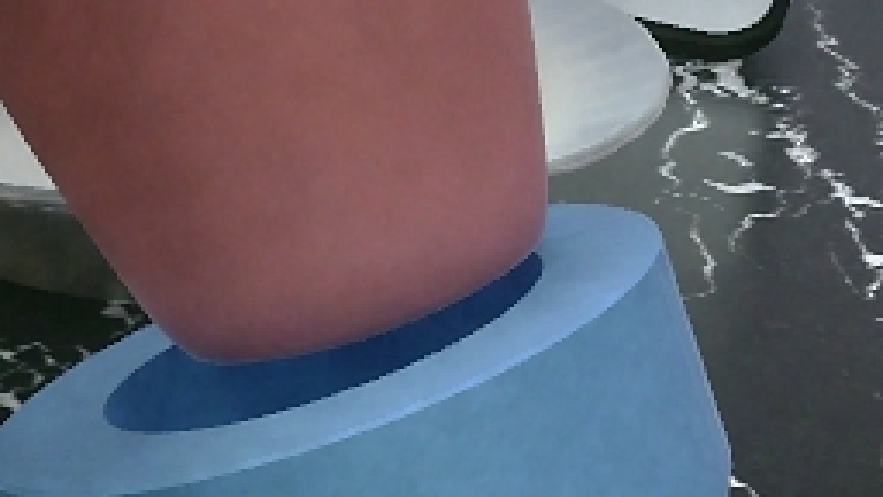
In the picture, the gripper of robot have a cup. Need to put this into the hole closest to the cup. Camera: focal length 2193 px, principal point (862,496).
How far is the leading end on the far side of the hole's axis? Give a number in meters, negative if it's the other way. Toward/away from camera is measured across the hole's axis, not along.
+0.0024
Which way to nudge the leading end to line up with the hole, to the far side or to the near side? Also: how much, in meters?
0.0024 m to the near side
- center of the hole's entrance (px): (325,332)
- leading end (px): (369,293)
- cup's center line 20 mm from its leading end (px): (317,155)
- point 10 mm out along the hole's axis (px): (299,263)
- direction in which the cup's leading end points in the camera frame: [0.26, 0.88, 0.38]
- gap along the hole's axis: 0.0024 m
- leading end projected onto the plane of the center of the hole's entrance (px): (375,310)
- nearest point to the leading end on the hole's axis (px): (319,315)
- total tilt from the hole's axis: 0 deg
